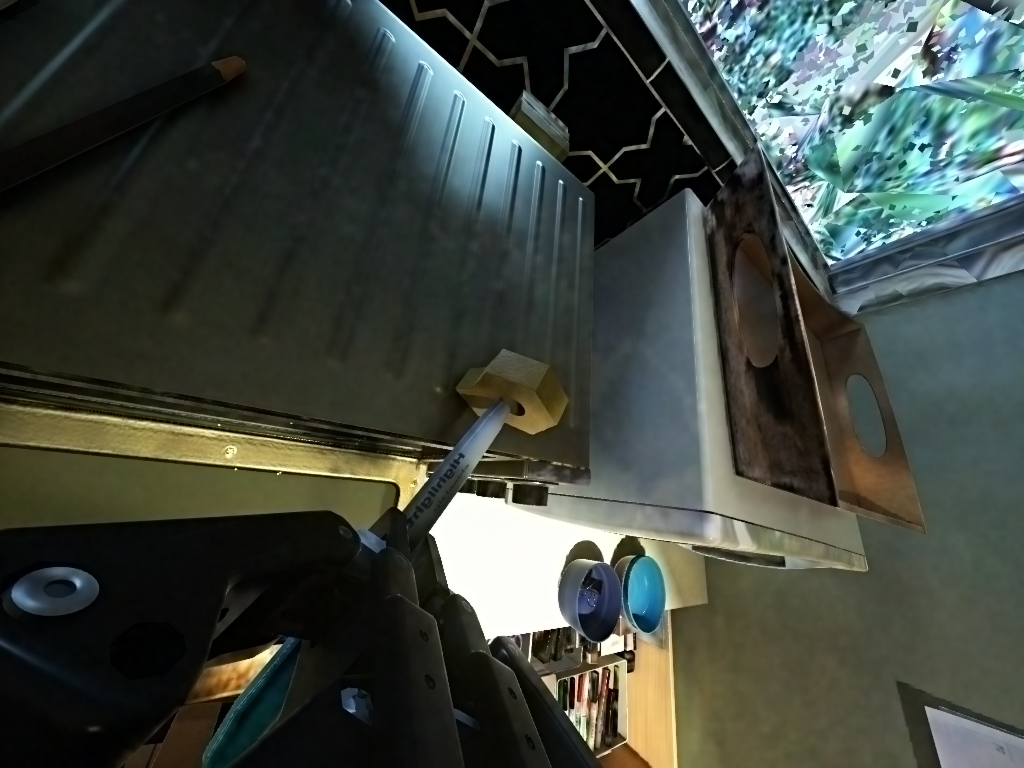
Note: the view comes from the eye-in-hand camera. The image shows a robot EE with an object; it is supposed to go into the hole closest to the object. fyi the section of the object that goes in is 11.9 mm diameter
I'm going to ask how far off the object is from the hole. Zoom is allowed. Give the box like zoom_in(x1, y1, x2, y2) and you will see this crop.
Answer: zoom_in(420, 350, 540, 470)
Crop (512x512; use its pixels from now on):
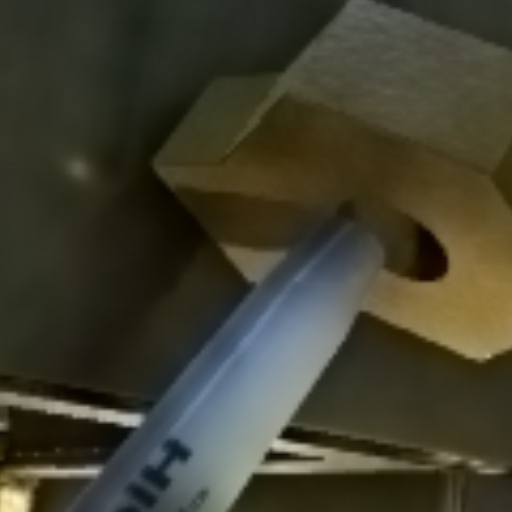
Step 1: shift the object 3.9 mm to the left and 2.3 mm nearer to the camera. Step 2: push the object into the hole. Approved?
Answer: Not yet. That move goes the wrong way. Tilt the object's rear end 5 deg to the right, pivoting on its leading end. Shift the object 3.9 mm to the right and 2.3 mm nearer to the camera. Then guide it straight in.
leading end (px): (355, 240)
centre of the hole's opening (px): (391, 241)
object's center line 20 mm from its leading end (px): (264, 360)
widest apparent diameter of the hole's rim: 128 px
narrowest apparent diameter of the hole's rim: 59 px
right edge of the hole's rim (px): (446, 274)
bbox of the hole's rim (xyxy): [335, 198, 448, 281]
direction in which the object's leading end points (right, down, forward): [0.53, -0.67, 0.52]
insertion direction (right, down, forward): [0.45, -0.73, 0.52]
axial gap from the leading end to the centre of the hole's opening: 1.3 mm
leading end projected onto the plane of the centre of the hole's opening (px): (360, 232)
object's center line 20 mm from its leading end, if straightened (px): (276, 369)
